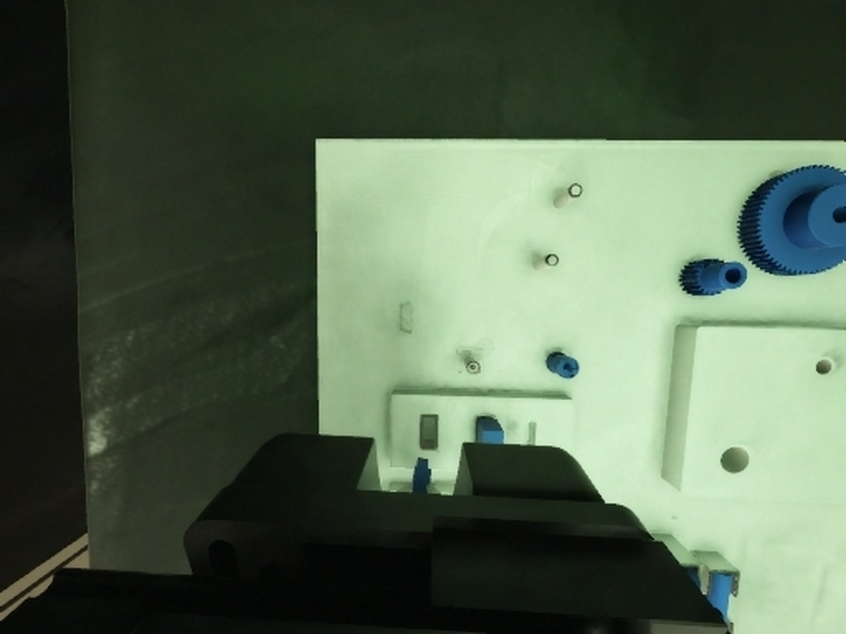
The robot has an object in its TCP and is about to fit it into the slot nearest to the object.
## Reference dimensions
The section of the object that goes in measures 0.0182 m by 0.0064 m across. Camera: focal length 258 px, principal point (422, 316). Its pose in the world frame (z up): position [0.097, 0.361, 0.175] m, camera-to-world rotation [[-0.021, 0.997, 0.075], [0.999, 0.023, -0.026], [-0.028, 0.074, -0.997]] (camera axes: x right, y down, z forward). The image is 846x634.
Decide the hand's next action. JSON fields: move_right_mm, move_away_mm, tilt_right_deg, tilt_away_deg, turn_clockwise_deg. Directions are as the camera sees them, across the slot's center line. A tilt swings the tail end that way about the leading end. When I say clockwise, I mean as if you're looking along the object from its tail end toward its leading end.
{"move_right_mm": 4.5, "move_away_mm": -17.2, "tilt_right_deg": 0, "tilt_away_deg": -1, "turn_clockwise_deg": -9}
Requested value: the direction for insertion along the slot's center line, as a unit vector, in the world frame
[0.00, 0.00, -1.00]
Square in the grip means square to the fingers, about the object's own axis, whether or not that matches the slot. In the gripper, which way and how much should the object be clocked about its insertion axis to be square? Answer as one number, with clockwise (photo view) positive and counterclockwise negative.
-8°
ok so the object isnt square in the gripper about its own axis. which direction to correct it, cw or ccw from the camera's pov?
ccw
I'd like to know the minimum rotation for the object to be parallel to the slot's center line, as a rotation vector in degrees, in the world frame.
[0, -1, 0]
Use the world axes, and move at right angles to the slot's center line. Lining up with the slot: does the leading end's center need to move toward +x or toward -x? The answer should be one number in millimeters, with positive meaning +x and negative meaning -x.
-17.1
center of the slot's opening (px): (428, 432)
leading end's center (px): (420, 472)
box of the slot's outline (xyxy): [422, 417, 434, 446]
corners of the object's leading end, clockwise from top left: (417, 457), (428, 459), (422, 487), (412, 485)
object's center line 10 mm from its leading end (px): (419, 484)
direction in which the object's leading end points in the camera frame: [0.02, -0.09, 1.00]
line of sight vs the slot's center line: 28°
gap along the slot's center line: 14.5 mm
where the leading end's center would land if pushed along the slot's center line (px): (421, 457)
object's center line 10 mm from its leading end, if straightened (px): (419, 484)
